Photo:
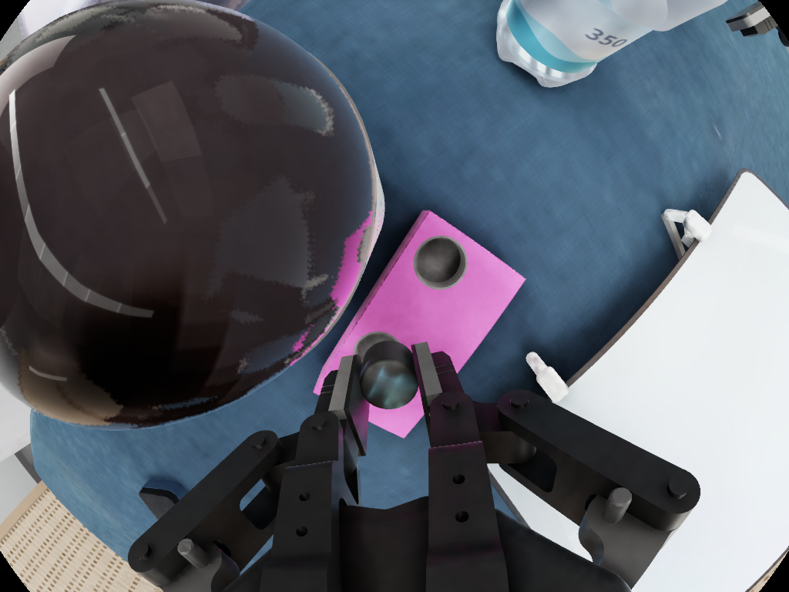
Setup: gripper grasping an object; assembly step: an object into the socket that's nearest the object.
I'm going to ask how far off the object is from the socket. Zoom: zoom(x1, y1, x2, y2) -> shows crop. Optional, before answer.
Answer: zoom(310, 230, 450, 370)
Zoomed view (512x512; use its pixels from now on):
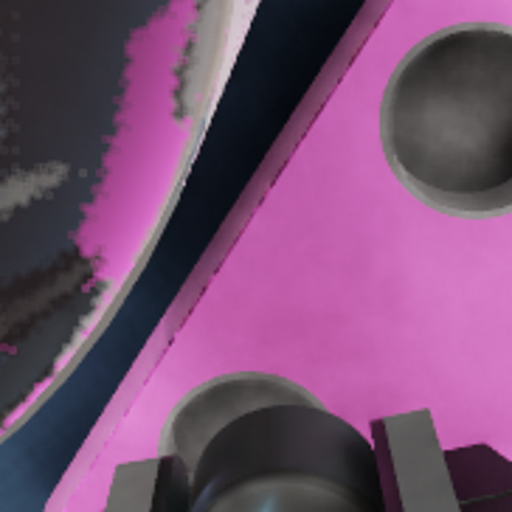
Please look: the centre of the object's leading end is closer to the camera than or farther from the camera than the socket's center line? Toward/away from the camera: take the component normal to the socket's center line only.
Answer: Closer
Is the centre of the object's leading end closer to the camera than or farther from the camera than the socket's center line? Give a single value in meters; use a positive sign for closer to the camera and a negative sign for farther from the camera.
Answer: 0.006
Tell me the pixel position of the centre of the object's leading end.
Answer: x=289, y=492
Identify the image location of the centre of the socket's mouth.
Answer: x=250, y=458
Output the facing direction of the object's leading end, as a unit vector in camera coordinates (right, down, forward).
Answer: [-0.02, -0.25, 0.97]
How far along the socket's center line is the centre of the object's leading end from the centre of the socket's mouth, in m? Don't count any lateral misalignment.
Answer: 0.022 m
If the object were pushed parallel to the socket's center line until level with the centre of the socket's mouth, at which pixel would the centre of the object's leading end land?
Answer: x=288, y=418
